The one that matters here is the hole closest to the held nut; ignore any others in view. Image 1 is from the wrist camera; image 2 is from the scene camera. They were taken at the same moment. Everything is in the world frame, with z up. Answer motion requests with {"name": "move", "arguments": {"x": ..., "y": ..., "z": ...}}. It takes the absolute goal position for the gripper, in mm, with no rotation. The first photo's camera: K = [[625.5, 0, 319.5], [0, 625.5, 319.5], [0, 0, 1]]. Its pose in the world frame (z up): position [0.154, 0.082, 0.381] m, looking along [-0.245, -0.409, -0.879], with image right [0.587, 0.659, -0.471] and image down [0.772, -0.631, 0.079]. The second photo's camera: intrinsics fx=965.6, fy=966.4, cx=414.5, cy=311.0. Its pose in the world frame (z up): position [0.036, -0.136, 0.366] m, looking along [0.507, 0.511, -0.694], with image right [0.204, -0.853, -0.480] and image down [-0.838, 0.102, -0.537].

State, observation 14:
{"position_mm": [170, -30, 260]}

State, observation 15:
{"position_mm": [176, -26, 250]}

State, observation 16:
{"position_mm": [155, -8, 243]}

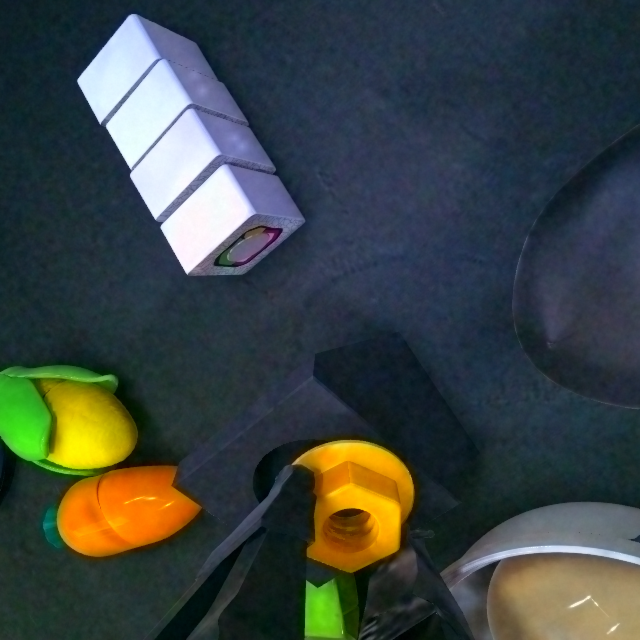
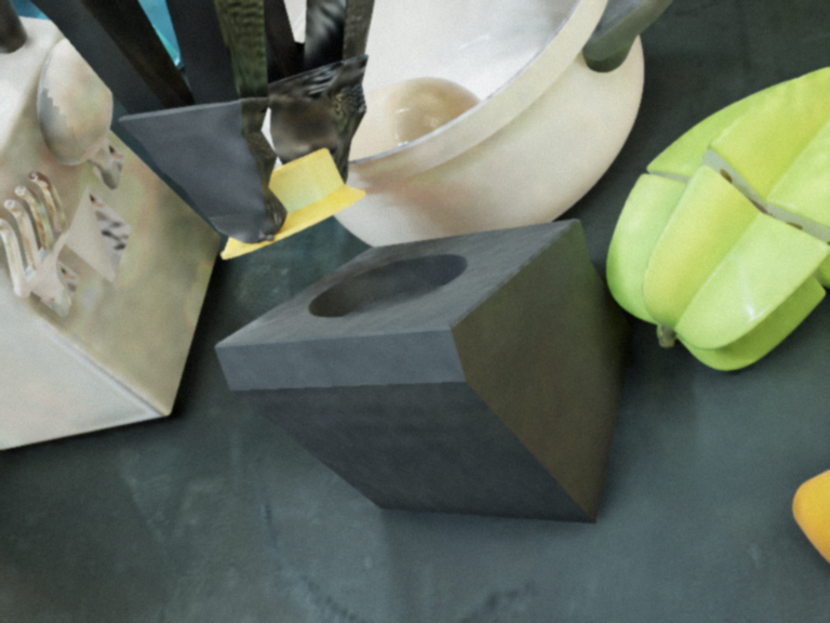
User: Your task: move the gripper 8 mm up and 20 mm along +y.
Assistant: {"name": "move", "arguments": {"x": 155, "y": 12, "z": 251}}
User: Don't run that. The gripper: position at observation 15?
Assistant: [176, -26, 250]
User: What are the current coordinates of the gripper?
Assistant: [155, -8, 243]
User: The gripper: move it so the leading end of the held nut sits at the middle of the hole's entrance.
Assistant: {"name": "move", "arguments": {"x": 148, "y": -25, "z": 227}}
